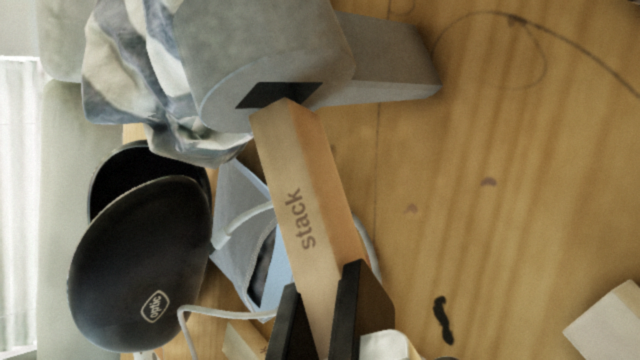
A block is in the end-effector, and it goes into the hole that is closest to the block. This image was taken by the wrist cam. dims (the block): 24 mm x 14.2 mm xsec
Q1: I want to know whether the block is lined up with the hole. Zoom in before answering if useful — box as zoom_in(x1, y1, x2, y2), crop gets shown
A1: zoom_in(130, 40, 440, 350)
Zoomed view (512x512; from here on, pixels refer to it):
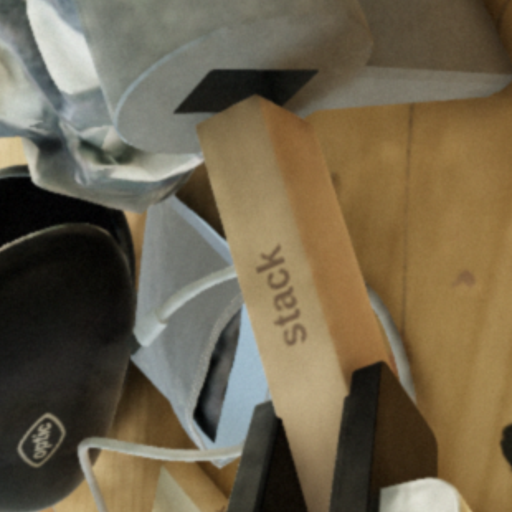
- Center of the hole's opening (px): x=247, y=91
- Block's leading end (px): x=256, y=123
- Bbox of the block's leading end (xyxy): [192, 92, 313, 150]
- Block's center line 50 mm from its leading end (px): x=330, y=370
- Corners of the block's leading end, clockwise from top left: x=192, y=124, x=256, y=92, x=313, y=122, x=255, y=150
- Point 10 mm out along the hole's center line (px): x=265, y=138
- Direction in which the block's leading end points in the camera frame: [-0.29, -0.92, 0.26]
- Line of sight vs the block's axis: 67.1°
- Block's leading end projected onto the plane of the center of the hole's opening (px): x=250, y=109

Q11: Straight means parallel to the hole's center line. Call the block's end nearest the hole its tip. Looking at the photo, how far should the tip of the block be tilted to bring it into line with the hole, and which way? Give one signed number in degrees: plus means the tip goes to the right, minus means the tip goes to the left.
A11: -3.6°

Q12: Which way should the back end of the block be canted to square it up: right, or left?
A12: It should be canted right.

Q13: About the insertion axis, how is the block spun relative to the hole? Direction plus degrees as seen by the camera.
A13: CW 26.8°

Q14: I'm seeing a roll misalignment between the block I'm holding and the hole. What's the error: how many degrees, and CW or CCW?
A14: 26.8° CW

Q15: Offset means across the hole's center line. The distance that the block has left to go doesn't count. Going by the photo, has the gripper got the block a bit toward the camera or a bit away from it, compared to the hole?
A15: A bit away from the camera, 8.6 mm.

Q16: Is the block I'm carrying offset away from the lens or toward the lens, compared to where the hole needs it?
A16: It's offset away from the lens.

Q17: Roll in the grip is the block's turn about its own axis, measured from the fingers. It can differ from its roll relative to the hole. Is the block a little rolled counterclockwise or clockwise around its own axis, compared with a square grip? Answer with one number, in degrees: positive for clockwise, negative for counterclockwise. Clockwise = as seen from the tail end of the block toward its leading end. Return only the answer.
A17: -0.6
